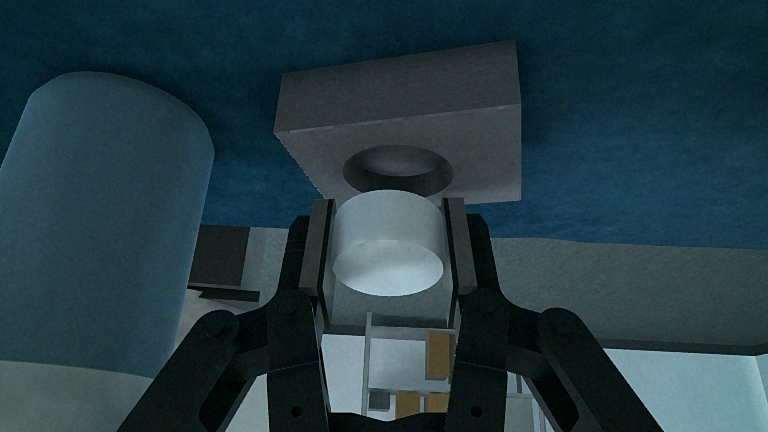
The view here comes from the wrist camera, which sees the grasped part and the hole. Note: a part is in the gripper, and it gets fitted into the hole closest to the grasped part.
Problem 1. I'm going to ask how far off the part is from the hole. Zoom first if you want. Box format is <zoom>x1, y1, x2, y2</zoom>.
<zoom>270, 100, 520, 350</zoom>
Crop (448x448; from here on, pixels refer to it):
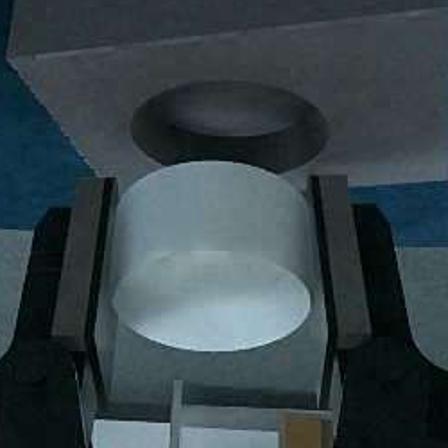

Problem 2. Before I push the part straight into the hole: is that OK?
Not yet. Swing the part's back end 11.9° away from the camera, pivoting on its leading end. Shift the part 2.4 mm right. Then push it straight in.

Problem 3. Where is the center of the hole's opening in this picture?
x=229, y=134

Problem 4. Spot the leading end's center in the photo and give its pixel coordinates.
x=213, y=223

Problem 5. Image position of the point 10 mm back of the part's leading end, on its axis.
x=212, y=268

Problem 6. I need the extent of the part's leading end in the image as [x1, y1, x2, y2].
[116, 160, 311, 275]

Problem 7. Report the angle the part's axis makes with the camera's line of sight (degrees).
54.3

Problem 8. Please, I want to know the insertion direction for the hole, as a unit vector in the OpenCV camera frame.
[0.04, -0.91, 0.42]

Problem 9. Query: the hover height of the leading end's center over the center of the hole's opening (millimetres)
19.1

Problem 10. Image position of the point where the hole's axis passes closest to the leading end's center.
x=226, y=224

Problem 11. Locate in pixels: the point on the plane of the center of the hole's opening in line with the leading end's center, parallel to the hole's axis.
x=216, y=132
